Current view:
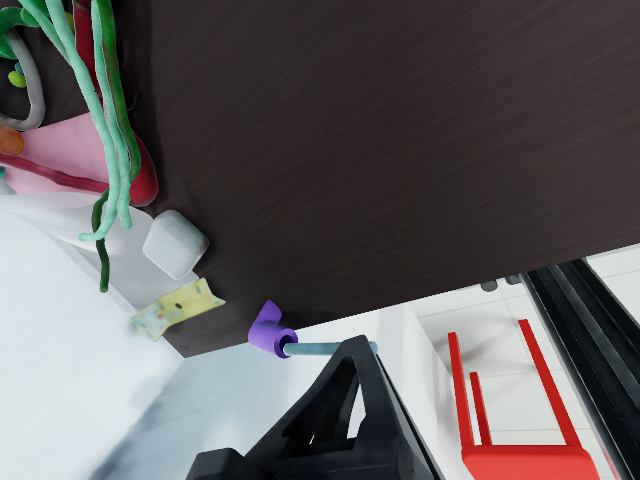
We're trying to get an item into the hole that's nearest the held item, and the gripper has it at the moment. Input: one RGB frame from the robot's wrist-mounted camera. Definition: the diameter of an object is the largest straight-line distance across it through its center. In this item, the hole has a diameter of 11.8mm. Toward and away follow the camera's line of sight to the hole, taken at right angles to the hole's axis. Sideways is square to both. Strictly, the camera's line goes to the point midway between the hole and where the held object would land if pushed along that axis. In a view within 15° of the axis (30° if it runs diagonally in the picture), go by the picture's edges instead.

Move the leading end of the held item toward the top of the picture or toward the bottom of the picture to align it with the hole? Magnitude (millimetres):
up, 3.2 mm
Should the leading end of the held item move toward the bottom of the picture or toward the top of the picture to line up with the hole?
up
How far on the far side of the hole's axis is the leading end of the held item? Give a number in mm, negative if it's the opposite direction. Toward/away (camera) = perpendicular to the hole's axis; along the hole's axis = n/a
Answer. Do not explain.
-0.8
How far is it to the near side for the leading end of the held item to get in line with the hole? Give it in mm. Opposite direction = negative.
-0.8
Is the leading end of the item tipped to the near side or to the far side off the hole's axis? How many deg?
near side, 6°
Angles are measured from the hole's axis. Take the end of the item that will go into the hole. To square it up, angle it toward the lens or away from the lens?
Away from the lens
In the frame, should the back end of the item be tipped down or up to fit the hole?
down
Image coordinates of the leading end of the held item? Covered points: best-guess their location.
(287, 349)
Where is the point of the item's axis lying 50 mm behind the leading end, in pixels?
(346, 348)
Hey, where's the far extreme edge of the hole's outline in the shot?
(293, 345)
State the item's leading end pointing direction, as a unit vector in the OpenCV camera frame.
[-0.74, 0.24, 0.63]
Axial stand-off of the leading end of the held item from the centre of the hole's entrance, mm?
4.8 mm
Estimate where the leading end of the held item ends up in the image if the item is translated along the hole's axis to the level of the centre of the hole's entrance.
(283, 347)
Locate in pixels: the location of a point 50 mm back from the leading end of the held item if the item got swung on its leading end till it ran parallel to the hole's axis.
(337, 366)
